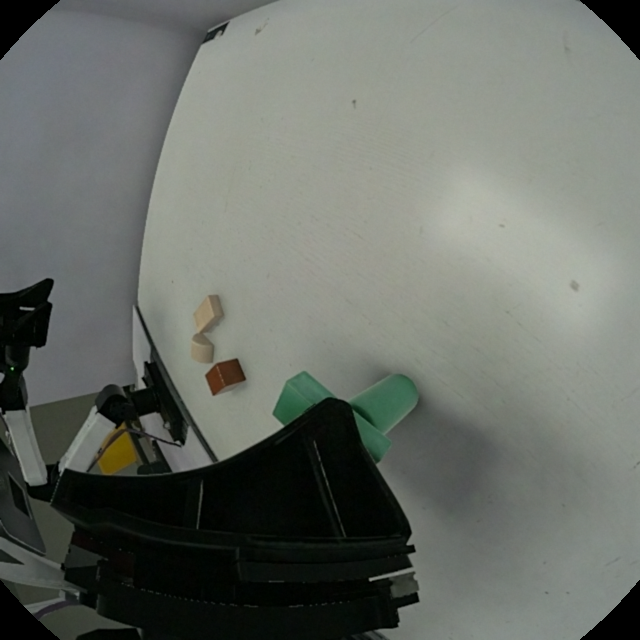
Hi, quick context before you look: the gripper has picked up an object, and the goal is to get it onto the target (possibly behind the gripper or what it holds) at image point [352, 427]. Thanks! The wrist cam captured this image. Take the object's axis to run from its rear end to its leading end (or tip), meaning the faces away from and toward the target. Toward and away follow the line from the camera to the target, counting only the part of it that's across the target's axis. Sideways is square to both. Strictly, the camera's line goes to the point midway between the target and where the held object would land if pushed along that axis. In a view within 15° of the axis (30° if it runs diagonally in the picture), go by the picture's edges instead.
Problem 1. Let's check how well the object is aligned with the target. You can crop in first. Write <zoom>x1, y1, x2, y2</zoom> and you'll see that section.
<zoom>230, 370, 390, 530</zoom>
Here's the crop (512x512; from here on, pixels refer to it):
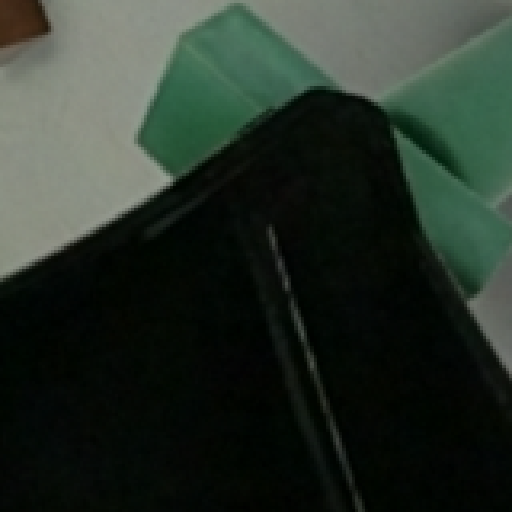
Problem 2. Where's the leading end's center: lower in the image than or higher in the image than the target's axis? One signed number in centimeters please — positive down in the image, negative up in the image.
-0.8
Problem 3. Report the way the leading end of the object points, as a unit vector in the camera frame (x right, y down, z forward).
[0.57, -0.24, 0.79]
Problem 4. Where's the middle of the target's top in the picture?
[393, 184]
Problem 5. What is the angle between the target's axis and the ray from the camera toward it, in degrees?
44
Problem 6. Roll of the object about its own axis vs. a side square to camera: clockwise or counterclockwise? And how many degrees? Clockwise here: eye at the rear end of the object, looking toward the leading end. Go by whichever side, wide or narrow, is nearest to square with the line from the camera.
8° counterclockwise
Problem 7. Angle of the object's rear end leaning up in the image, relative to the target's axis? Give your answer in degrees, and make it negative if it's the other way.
-8
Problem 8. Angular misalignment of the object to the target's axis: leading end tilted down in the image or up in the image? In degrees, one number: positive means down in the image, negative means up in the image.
-8
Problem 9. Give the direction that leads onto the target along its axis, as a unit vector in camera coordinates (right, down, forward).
[0.65, -0.13, 0.75]
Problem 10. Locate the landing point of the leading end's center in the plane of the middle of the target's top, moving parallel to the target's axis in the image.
[374, 143]
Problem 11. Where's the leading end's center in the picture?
[341, 164]
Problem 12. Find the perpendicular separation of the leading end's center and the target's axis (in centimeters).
0.8
